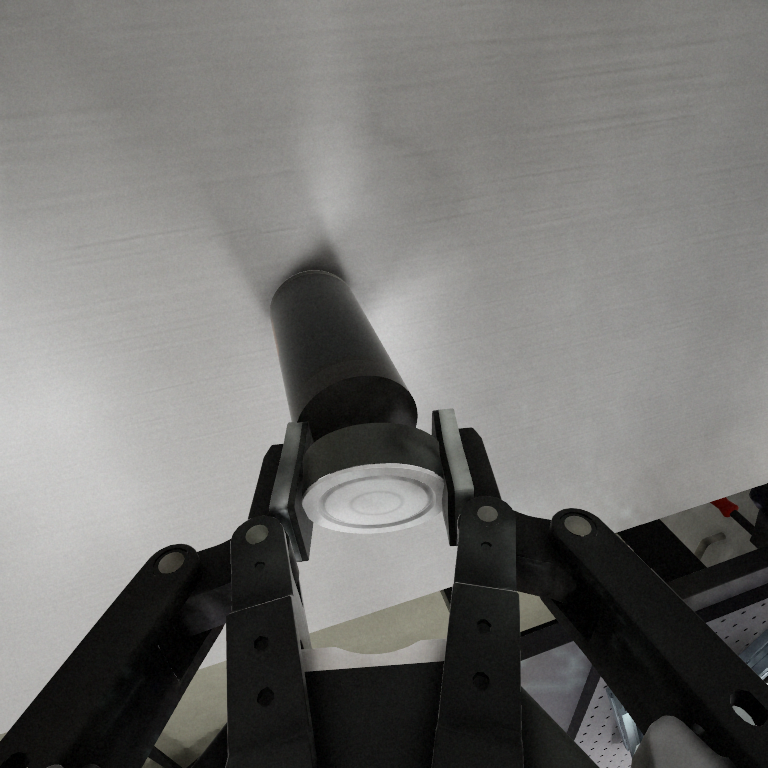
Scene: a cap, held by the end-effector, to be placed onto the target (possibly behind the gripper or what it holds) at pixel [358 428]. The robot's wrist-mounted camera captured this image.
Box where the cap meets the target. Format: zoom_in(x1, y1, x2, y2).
zoom_in(190, 340, 460, 610)
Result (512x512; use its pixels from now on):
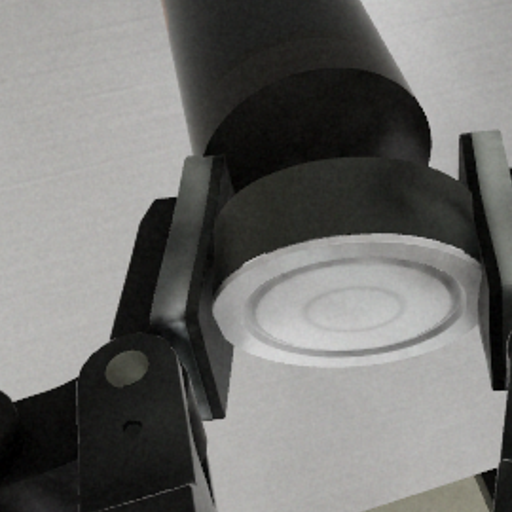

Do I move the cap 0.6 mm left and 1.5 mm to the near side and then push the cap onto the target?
No. That move goes the wrong way. Tilt the cap's back end 15 degrees right and 13 degrees to the near side, pivoting on its leading end. Move the cap 0.6 mm left and 1.5 mm to the far side. Then guide it straight on.
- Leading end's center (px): (348, 232)
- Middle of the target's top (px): (319, 168)
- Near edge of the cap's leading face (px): (311, 161)
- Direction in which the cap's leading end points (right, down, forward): [-0.08, -0.77, 0.63]
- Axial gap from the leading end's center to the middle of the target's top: 18.0 mm
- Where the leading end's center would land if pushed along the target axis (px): (320, 160)
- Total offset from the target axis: 1.6 mm
